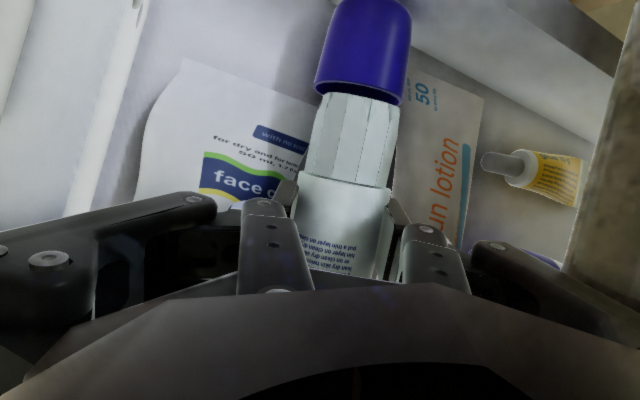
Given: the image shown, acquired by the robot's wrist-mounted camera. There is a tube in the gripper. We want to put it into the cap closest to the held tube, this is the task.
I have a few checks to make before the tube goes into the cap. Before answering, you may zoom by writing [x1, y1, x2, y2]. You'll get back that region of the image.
[250, 30, 560, 340]
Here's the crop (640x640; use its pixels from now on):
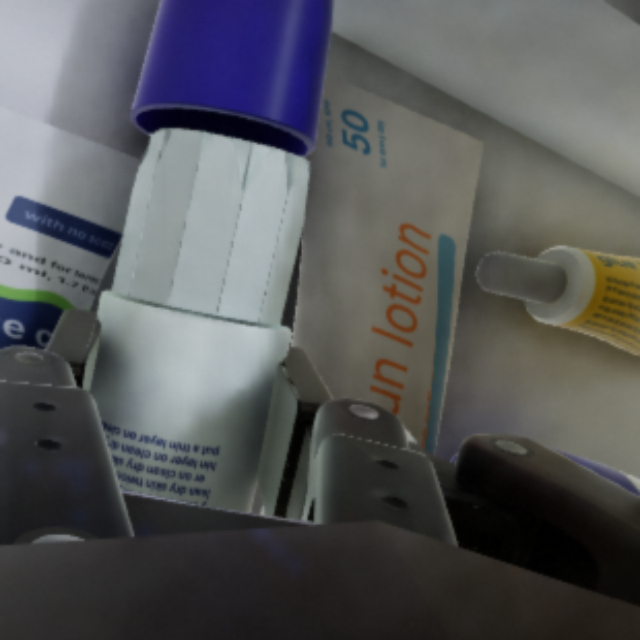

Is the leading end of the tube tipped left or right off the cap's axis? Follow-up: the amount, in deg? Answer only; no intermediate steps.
0°

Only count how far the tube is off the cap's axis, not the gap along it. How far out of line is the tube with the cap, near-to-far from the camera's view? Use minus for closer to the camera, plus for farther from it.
-8.0 mm

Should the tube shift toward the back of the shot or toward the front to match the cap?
Toward the back

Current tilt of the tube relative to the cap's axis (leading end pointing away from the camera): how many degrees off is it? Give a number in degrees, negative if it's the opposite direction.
-4

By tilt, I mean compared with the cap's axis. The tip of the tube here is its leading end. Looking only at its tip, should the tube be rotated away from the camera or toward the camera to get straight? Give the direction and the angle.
Away from the camera, 4°

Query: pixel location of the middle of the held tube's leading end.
(228, 149)

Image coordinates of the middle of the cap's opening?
(220, 135)

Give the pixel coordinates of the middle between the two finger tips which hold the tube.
(177, 374)

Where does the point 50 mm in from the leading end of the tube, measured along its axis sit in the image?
(172, 413)

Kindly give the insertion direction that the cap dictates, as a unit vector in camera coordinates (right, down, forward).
[0.20, -0.98, -0.05]

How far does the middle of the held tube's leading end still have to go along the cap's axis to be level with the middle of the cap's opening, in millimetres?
4.2 mm

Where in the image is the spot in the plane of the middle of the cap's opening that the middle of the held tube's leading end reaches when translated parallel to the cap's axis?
(233, 127)

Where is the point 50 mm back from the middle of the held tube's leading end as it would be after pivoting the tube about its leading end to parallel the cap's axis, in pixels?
(173, 416)

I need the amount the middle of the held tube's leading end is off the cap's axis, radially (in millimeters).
8.3 mm
